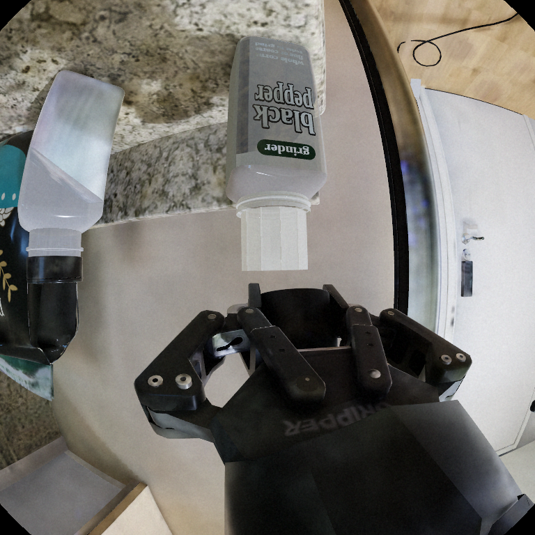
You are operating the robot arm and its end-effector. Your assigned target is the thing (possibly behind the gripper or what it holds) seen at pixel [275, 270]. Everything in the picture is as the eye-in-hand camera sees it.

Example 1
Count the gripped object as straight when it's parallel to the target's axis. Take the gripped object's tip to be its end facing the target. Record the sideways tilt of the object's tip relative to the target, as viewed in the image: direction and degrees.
Left, 2°

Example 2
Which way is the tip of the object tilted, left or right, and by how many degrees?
Left, 2 degrees

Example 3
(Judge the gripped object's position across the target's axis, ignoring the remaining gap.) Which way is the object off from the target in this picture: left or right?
right

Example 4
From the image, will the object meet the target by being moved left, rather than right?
Yes

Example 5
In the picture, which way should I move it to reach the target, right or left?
left

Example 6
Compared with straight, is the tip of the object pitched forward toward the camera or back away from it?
The tip is pitched back away from the camera.
